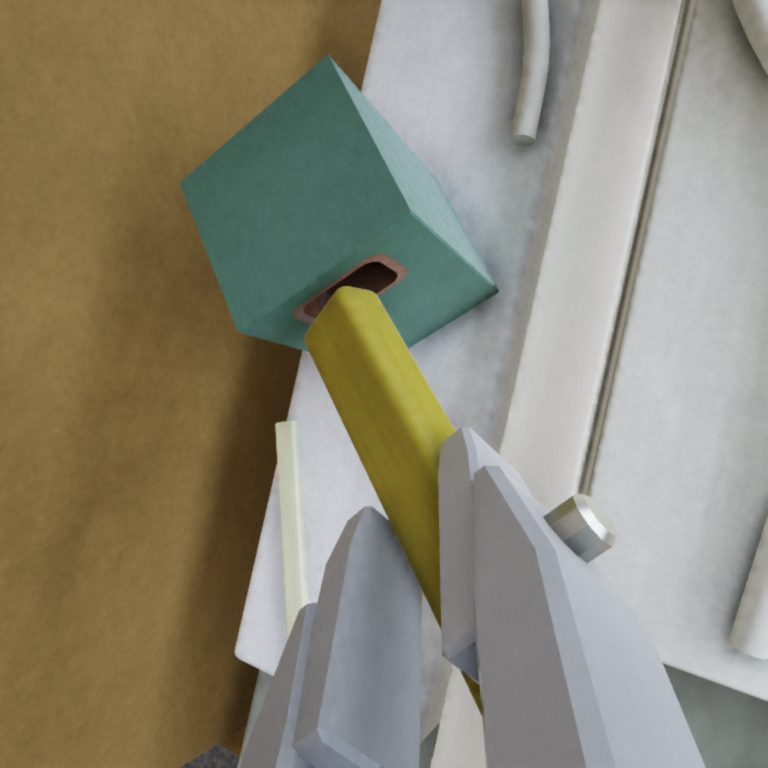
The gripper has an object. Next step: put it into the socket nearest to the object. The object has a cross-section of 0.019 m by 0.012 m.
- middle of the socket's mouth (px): (350, 293)
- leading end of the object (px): (336, 311)
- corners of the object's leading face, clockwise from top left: (338, 279), (375, 287), (335, 340), (298, 335)
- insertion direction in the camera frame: [-0.40, -0.87, 0.30]
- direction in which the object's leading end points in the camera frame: [-0.41, -0.78, 0.48]

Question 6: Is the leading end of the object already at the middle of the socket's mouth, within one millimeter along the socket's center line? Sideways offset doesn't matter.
no
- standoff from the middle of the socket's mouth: 6.0 mm
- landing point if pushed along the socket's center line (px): (327, 290)

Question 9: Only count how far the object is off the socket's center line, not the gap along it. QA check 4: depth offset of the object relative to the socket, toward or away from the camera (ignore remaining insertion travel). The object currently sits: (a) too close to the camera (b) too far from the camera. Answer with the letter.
a

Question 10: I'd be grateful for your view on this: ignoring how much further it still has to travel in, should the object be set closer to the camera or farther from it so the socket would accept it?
farther

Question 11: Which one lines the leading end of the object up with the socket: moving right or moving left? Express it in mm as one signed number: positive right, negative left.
4.9

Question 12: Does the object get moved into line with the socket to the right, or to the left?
right

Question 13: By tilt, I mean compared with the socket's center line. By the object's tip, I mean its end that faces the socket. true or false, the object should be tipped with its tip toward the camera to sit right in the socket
true

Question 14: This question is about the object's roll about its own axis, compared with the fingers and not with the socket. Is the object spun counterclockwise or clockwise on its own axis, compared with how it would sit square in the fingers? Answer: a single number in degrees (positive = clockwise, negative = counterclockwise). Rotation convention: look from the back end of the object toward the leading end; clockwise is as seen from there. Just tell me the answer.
-13

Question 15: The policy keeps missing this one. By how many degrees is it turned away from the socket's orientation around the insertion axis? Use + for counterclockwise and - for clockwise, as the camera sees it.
19°

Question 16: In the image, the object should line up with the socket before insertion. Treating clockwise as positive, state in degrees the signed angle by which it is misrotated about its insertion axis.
-19°
